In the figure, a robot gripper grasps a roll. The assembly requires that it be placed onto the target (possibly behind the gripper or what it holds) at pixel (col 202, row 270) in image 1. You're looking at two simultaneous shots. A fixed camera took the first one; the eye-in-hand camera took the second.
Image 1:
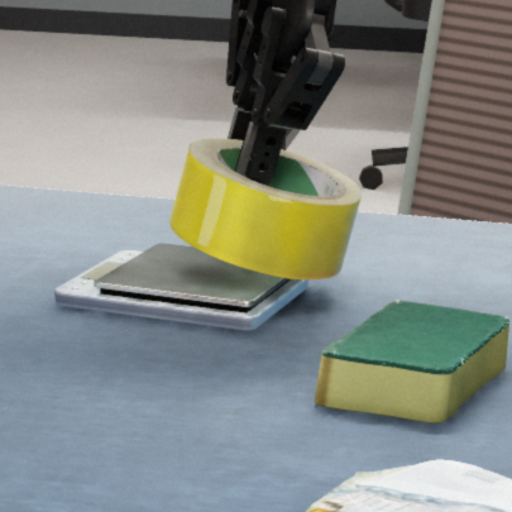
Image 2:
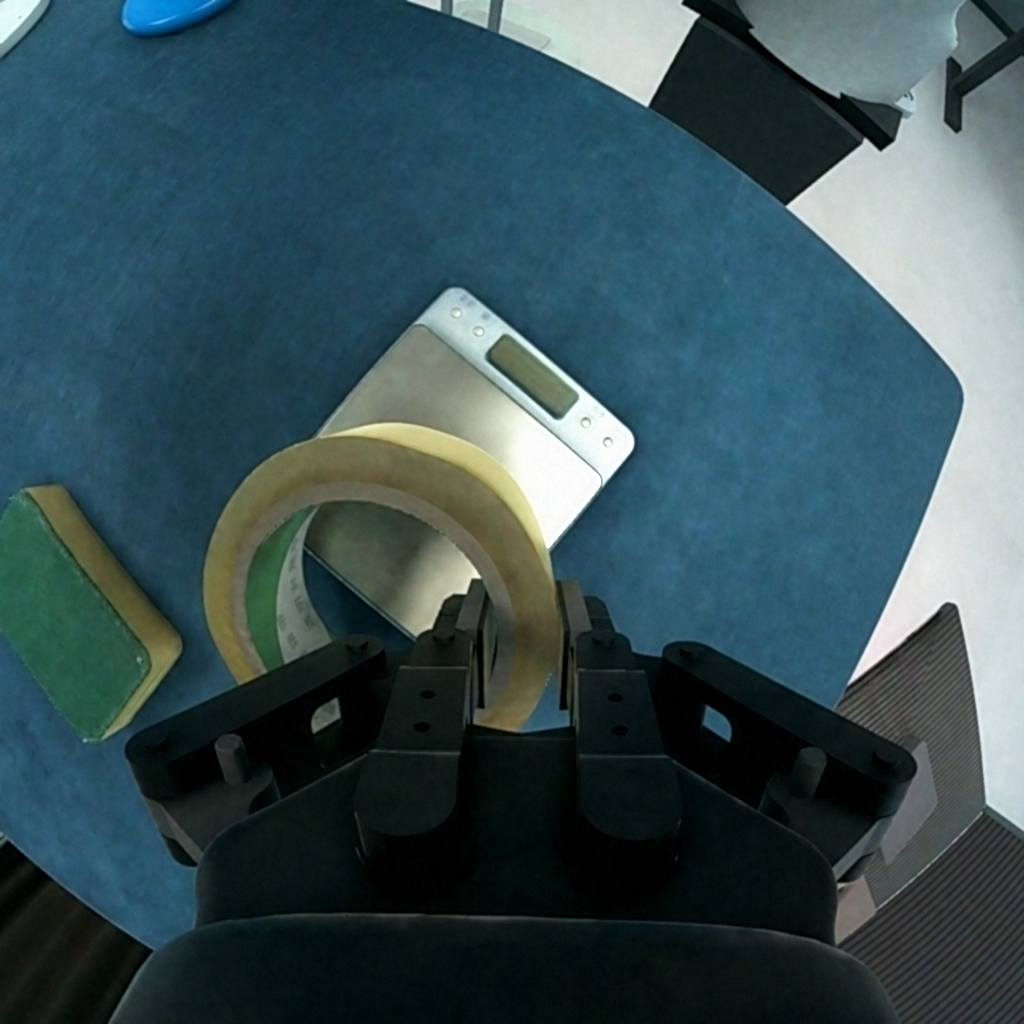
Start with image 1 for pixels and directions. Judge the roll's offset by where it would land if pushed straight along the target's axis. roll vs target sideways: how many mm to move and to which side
31.1 mm, left
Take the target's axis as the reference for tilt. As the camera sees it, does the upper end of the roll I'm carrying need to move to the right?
No
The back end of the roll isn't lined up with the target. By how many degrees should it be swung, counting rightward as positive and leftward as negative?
-14°
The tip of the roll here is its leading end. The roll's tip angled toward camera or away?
away
